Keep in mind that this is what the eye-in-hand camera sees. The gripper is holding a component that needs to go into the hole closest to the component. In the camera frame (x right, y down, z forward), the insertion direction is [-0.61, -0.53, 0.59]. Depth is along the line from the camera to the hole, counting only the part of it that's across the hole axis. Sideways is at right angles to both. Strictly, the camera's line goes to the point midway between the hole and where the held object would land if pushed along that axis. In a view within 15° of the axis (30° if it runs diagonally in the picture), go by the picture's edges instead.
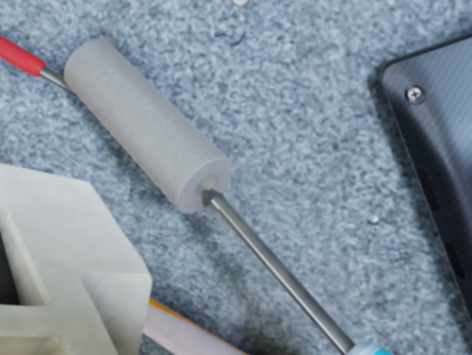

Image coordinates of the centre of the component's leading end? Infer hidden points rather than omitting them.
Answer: [209, 191]
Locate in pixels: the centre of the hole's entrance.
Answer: [205, 186]
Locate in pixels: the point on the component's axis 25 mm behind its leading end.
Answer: [273, 262]
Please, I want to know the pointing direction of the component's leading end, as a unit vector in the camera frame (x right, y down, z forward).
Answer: [-0.61, -0.57, 0.55]
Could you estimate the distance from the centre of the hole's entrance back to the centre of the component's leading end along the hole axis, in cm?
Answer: 0.2
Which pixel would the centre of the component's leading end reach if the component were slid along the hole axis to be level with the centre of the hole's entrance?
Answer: [204, 186]
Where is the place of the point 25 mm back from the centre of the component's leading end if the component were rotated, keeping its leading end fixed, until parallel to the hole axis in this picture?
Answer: [273, 259]
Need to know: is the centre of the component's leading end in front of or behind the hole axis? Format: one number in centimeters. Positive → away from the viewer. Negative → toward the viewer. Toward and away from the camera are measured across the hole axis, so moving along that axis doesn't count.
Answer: -0.1
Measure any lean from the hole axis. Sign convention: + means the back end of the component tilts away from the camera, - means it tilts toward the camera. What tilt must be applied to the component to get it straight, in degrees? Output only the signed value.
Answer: -3
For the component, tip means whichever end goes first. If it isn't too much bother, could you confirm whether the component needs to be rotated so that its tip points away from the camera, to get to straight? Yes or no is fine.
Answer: Yes
